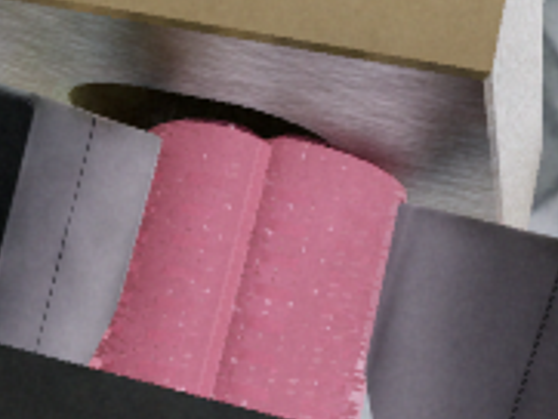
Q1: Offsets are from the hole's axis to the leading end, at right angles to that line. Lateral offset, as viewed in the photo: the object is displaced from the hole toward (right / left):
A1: Right
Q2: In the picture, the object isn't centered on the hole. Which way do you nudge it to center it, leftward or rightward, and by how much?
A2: Leftward, 8.0 mm
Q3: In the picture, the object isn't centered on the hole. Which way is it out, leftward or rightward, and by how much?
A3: Rightward, 8.0 mm
